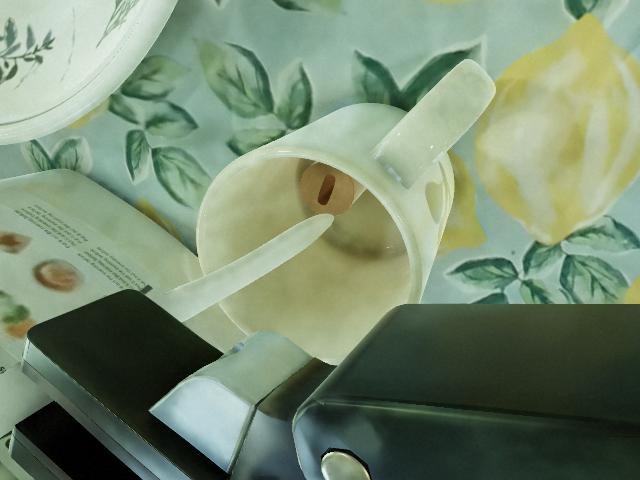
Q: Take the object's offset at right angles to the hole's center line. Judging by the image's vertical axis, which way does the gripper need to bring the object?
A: Up

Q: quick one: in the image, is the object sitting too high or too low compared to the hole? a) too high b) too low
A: b

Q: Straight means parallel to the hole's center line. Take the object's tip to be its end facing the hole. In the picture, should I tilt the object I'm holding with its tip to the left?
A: Yes

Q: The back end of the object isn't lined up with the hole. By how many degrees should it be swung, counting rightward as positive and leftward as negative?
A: +3°

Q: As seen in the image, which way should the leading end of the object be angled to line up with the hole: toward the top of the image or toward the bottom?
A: top

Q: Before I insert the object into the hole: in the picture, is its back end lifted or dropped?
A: Lifted

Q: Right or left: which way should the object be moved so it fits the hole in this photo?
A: left

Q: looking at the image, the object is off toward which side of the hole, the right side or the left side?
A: the right side

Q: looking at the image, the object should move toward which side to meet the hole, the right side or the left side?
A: the left side
